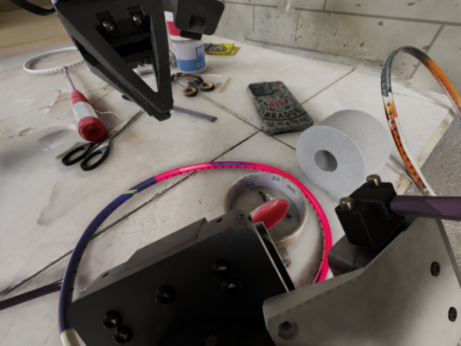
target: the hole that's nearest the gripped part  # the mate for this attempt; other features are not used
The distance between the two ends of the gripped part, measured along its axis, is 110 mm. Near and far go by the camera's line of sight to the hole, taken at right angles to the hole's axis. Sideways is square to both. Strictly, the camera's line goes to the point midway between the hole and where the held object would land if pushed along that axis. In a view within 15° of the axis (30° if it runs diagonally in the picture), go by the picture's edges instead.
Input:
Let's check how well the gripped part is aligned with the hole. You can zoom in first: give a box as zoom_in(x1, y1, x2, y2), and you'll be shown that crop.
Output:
zoom_in(230, 110, 370, 250)
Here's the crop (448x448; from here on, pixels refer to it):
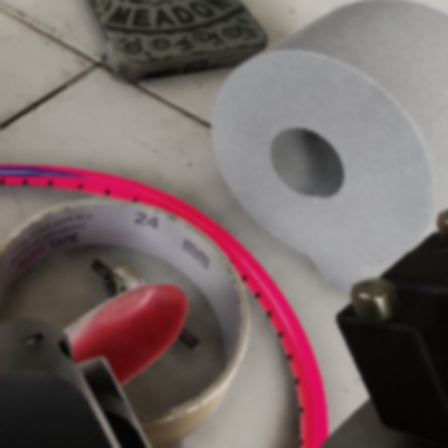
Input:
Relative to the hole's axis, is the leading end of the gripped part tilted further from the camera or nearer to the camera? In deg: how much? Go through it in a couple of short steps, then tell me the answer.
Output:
If it were straight, the gripped part would be seen about 61° from end-on
It's seen about 64° from end-on
Its rear end leans 64 - 61 = 3° further from the camera, so its leading end points nearer to the camera
Answer: 3° nearer
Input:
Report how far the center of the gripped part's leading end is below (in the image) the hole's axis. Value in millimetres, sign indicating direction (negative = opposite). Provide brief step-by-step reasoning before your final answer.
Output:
Leading end at (181, 294), hole at (305, 164)
Gap along the axis ≈ 64.3 mm
Pushed straight in, it lands at (321, 189)
Its miss has a component of 29.5 px toward the bottom of the picture
Scale that way ≈ 3.22 px/mm
Offset = 29.5 / 3.22 = 9.2 mm
Answer: 9.2
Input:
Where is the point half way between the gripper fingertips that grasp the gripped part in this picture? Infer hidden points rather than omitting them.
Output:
(5, 412)
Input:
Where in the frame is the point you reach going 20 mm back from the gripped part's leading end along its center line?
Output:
(127, 332)
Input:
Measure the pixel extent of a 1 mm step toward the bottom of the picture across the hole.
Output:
3.2
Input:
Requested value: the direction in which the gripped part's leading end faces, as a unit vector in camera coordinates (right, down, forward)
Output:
[0.83, -0.48, 0.29]
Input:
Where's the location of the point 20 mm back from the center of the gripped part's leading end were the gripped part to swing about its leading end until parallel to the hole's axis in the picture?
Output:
(129, 333)
